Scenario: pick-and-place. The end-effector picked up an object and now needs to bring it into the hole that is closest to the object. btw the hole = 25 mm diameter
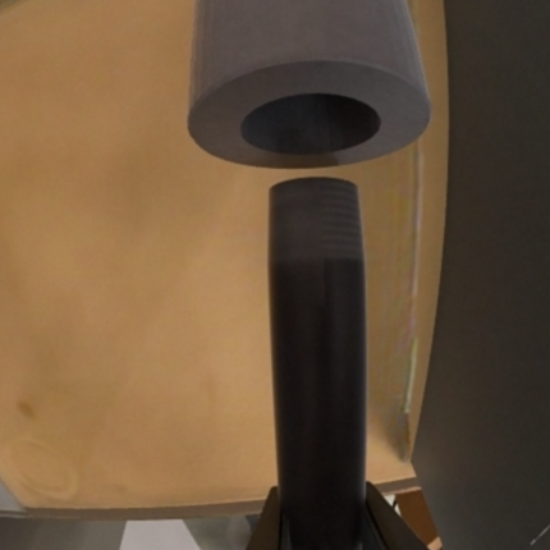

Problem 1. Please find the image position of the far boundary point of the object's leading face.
[314, 202]

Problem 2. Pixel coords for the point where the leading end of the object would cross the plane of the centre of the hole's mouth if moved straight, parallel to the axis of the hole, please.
[311, 160]

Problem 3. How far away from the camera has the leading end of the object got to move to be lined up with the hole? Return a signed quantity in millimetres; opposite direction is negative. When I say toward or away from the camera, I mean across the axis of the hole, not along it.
-15.8

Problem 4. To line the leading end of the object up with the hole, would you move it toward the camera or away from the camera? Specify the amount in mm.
15.8 mm toward

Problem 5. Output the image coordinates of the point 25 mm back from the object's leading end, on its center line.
[317, 305]

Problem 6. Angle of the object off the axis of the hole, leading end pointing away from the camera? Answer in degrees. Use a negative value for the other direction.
-1

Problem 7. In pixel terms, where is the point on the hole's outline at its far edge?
[312, 154]

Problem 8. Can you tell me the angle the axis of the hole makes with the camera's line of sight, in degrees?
63

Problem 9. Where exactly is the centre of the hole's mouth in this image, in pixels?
[310, 128]

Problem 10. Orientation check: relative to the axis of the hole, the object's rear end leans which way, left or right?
Left

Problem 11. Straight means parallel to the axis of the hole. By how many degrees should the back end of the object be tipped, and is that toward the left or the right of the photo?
2°, toward the right.

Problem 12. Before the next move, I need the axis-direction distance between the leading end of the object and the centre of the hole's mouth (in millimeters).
7.4

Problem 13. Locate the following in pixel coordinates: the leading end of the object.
[313, 190]
